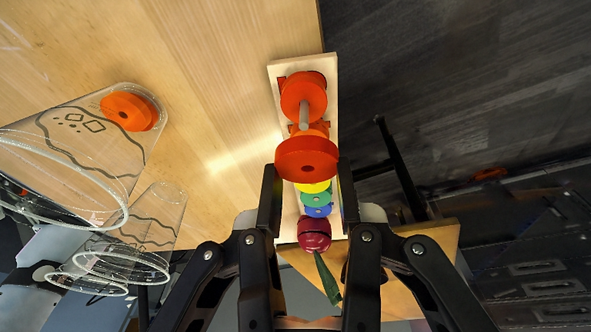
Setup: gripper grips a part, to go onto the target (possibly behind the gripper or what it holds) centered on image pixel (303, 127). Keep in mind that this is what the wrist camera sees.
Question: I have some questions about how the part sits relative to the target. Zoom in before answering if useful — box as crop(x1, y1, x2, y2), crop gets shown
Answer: crop(270, 120, 370, 220)
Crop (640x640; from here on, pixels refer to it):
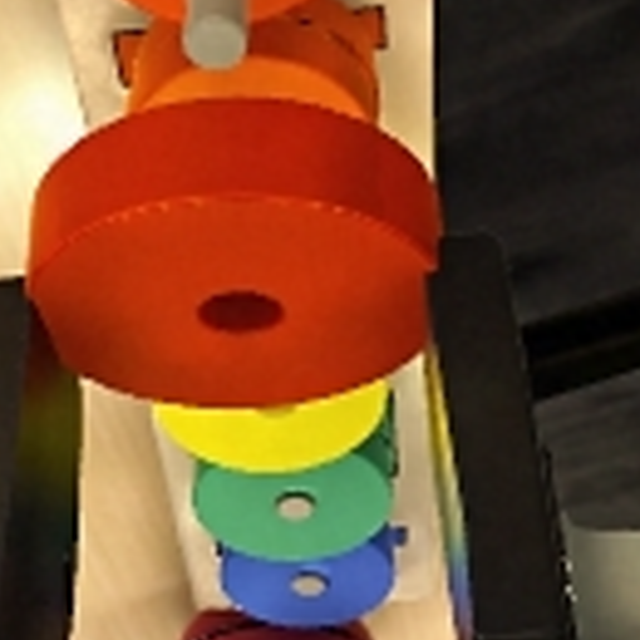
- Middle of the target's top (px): (215, 46)
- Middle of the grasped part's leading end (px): (233, 221)
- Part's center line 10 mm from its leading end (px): (234, 316)
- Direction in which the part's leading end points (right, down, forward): [0.02, -0.86, 0.51]
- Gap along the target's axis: 27.8 mm
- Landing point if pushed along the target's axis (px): (235, 46)

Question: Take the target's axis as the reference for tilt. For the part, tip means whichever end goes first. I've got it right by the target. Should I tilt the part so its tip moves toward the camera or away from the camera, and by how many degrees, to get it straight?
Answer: Tip away from the camera, 15°

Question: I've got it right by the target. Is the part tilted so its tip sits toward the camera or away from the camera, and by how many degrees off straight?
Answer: Tip toward the camera, 15°

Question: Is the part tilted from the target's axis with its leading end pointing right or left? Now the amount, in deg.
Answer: Left, 1°
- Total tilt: 15°
